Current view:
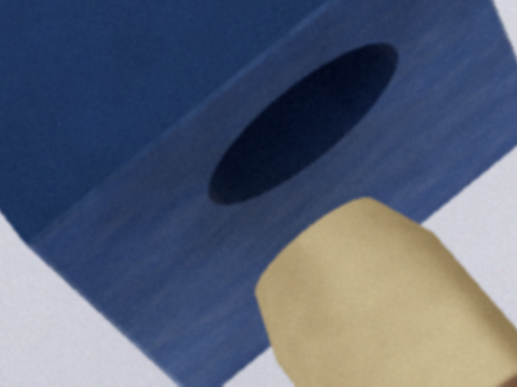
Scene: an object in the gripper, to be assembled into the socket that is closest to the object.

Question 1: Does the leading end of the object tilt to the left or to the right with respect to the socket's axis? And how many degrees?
0.2 degrees left
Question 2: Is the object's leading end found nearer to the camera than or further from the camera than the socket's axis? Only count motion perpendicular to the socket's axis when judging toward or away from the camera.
Further
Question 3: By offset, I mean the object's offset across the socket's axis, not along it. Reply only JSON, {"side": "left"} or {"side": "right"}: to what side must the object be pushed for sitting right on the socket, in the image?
{"side": "right"}
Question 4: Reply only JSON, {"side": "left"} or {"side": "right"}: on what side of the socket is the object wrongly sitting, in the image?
{"side": "left"}
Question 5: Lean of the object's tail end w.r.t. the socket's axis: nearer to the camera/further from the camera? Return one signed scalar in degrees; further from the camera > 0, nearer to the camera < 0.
0.7
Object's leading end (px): (310, 241)
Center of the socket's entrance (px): (304, 124)
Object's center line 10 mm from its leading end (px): (362, 305)
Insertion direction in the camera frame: [-0.60, -0.71, 0.36]
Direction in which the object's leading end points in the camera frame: [-0.61, -0.71, 0.35]
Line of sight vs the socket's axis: 72.2 degrees
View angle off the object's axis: 74.5 degrees
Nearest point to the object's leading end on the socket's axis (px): (357, 190)
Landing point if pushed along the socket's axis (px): (257, 176)
